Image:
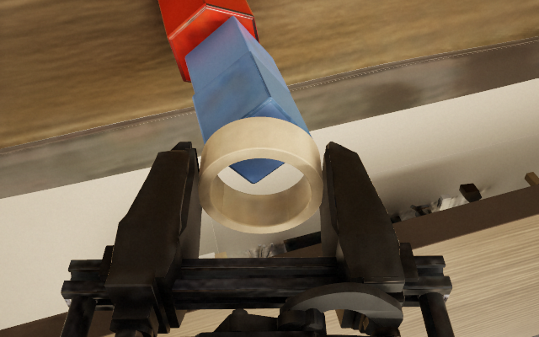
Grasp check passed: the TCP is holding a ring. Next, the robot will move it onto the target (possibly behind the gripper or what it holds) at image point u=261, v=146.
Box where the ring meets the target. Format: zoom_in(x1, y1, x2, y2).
zoom_in(140, 60, 340, 260)
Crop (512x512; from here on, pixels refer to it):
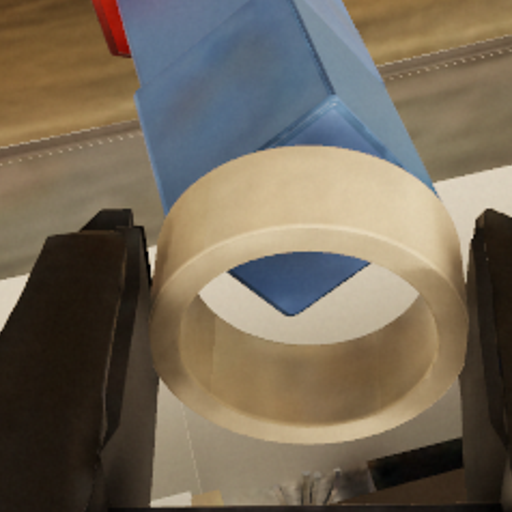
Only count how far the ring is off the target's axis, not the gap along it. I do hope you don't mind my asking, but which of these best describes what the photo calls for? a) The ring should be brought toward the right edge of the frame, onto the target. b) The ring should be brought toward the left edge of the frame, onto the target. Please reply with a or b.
a
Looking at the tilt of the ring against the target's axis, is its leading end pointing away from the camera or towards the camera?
away
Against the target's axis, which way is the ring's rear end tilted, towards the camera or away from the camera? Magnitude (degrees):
towards, 5 degrees
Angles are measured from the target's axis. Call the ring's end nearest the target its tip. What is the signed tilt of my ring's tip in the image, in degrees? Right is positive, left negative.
14°
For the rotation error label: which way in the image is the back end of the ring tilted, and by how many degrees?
Left, 14°
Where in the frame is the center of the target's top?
[311, 220]
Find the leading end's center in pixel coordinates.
[309, 262]
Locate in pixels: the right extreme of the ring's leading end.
[458, 232]
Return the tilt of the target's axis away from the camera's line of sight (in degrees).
45 degrees
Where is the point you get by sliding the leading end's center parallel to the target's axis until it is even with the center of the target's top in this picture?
[295, 224]
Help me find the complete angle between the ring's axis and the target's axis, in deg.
15 degrees
